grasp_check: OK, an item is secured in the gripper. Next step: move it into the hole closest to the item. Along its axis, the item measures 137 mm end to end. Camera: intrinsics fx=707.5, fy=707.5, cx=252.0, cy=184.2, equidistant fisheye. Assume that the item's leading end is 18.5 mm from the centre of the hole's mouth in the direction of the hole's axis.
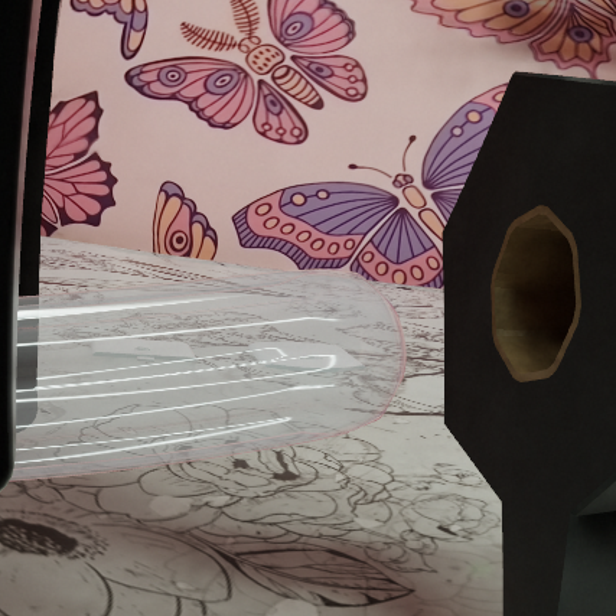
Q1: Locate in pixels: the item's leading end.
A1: (393, 341)
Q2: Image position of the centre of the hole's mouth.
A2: (531, 294)
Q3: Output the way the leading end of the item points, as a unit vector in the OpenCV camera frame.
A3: [0.97, -0.08, 0.24]
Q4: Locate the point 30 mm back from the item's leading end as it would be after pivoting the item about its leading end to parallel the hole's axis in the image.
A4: (116, 322)
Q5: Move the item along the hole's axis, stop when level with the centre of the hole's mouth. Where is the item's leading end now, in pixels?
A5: (536, 344)
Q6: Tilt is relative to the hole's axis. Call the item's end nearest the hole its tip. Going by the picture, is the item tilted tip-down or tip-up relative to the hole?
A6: tip-up
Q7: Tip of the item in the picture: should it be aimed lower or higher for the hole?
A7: lower
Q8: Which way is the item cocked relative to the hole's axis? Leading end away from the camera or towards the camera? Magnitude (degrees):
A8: Away, 4.4°
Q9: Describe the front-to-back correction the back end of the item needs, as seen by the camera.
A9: Leaning away from the camera
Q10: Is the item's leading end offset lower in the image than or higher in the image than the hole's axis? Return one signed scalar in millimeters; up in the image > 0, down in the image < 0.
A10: -6.0
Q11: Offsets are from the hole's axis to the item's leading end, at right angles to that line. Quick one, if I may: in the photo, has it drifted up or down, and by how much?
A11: Down, 6.0 mm
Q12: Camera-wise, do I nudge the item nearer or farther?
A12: farther
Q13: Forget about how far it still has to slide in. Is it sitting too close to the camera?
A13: Yes
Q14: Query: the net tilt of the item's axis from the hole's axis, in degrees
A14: 11.9°
